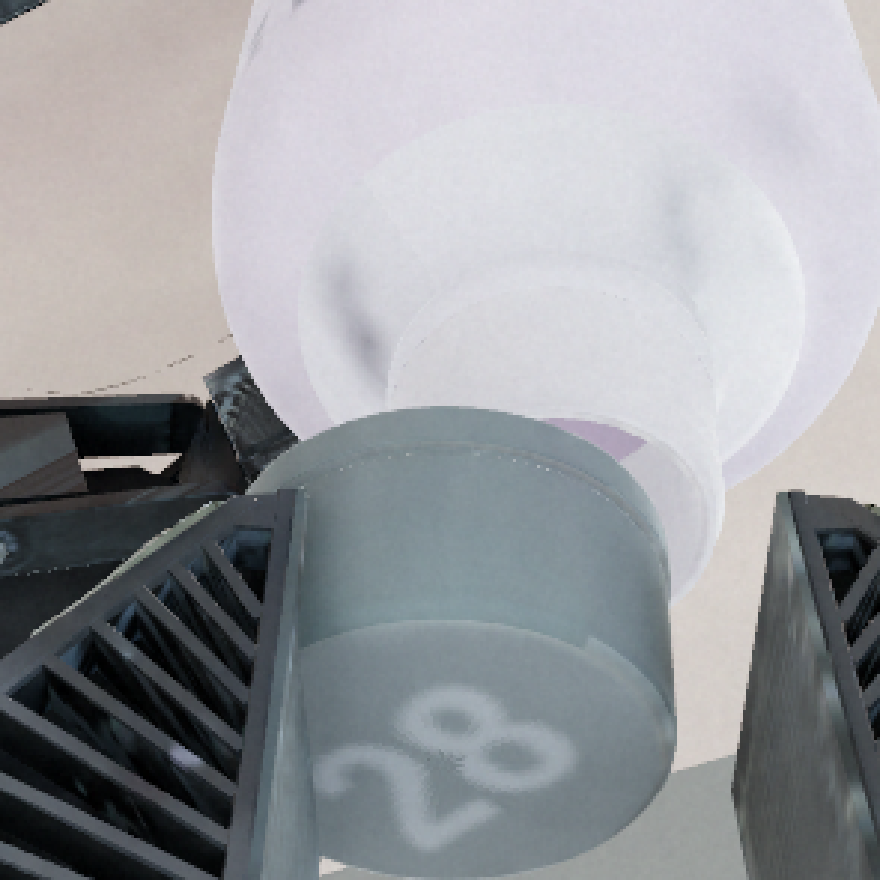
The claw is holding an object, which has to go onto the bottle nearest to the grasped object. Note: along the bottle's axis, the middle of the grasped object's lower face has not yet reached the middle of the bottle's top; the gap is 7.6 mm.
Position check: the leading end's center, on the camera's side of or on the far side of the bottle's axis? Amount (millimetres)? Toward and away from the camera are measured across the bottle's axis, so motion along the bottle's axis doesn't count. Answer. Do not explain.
4.1 mm to the camera's side
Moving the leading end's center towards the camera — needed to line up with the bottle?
no
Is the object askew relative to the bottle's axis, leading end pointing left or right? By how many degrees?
1° left
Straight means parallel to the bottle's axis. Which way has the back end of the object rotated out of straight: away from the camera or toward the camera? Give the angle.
Away from the camera, 5°
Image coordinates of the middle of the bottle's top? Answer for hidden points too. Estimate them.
(554, 532)
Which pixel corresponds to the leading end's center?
(446, 561)
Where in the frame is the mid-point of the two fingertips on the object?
(448, 643)
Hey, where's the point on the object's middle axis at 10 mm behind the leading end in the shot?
(445, 674)
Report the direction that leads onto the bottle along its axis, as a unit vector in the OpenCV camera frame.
[0.05, -0.64, 0.76]
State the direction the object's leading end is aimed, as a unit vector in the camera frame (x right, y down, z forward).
[0.03, -0.71, 0.71]
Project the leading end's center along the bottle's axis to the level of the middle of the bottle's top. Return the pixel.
(449, 489)
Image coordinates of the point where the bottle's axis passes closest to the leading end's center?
(556, 604)
